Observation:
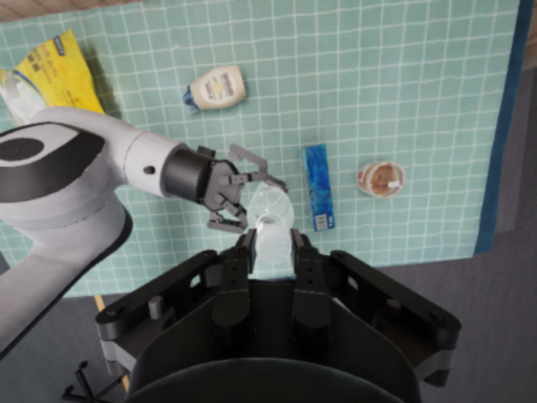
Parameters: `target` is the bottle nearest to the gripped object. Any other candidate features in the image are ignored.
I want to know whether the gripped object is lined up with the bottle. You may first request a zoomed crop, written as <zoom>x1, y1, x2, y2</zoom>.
<zoom>210, 180, 320, 290</zoom>
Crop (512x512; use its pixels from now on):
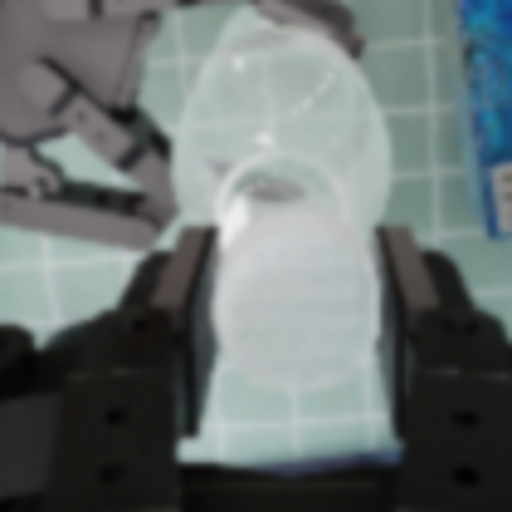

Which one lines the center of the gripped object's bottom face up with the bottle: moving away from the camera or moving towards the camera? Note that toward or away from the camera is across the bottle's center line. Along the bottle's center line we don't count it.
towards

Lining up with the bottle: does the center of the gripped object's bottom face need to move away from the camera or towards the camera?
towards

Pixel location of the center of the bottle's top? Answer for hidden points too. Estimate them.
[282, 238]

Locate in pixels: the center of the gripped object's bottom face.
[296, 283]

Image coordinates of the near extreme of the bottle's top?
[281, 178]

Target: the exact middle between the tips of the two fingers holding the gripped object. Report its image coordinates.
[297, 286]

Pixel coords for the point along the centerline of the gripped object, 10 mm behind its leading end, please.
[296, 307]

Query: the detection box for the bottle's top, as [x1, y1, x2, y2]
[220, 178, 344, 296]

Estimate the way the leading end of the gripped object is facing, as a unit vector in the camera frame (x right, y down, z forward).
[0.03, -0.22, 0.98]

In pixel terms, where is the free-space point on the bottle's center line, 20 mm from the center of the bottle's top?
[282, 279]

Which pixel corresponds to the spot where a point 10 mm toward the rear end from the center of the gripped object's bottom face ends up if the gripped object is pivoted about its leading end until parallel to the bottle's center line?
[296, 307]

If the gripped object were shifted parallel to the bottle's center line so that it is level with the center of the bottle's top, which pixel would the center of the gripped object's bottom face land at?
[294, 247]

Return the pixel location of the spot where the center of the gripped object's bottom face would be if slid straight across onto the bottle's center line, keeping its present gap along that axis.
[282, 273]
